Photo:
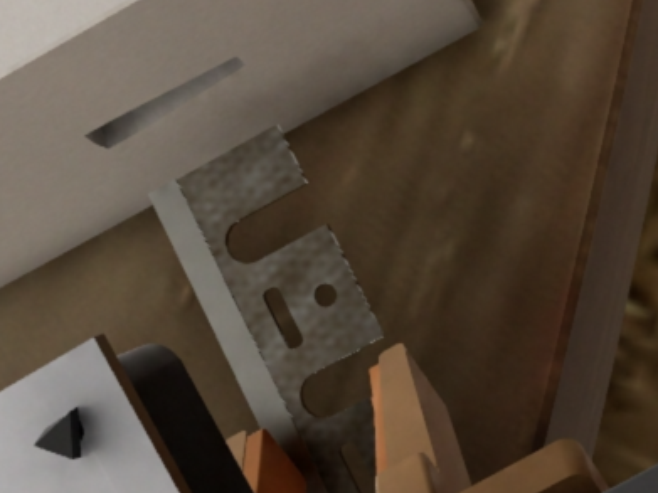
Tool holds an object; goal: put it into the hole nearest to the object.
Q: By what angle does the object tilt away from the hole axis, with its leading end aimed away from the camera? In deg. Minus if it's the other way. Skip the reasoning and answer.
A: -13

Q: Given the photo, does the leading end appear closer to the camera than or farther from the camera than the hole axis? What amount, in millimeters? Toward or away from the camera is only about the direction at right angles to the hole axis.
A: 1.8 mm closer

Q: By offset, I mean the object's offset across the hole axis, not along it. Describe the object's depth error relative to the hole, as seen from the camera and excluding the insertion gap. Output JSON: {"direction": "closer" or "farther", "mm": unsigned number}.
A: {"direction": "closer", "mm": 1.8}

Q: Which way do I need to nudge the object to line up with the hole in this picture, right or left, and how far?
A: Left, 3.6 mm

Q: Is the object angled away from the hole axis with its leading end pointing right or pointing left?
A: Left

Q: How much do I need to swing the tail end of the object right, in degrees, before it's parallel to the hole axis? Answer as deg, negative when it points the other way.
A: -5
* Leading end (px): (213, 160)
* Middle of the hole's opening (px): (167, 102)
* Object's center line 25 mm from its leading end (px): (280, 296)
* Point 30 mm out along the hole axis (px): (225, 257)
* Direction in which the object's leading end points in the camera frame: [-0.46, -0.88, 0.13]
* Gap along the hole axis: 13.9 mm
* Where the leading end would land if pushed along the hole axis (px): (186, 90)
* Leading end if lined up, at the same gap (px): (193, 172)
